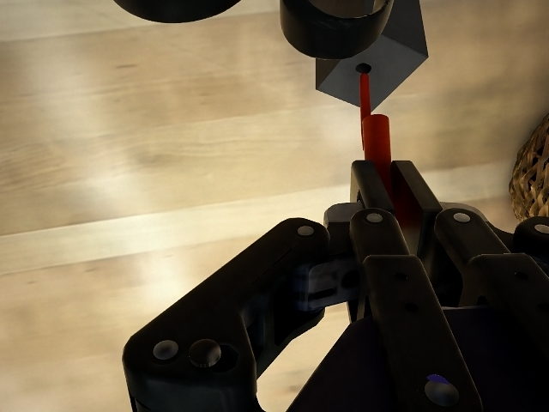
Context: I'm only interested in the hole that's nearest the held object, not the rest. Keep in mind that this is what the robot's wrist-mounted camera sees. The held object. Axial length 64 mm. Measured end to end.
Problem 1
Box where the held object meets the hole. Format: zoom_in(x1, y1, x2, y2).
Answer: zoom_in(320, 40, 420, 140)
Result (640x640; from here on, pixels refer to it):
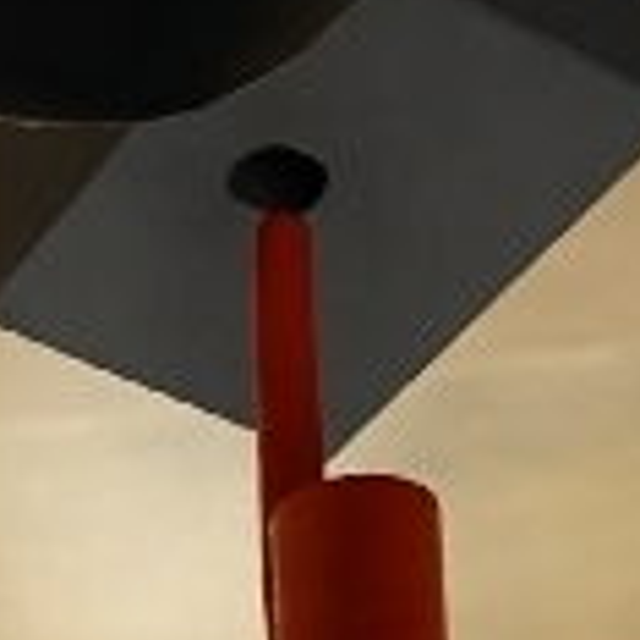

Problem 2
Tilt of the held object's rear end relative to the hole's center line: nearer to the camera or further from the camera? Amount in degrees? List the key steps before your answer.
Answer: Leading end at x=281, y=216
20 mm back along its center line: x=296, y=509
If it were straight, that would be at x=299, y=470
The difference has a component of 44.1 px further from the camera
At about 11.38 px/mm, that's 44.1 / 11.38 = 3.9 mm
Its rear end leans asin(3.9 / 20) = 11° that way, so its leading end points nearer to the camera
Answer: Further, 11°

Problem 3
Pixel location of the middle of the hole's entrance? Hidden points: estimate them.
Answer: x=278, y=181

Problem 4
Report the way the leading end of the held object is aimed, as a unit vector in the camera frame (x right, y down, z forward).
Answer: [0.02, -0.95, 0.33]

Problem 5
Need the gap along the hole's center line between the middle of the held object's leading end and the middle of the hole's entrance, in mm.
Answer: 2.9 mm

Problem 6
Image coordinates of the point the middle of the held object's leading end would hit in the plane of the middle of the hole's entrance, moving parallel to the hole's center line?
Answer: x=279, y=182

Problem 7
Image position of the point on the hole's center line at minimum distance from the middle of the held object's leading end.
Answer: x=280, y=215
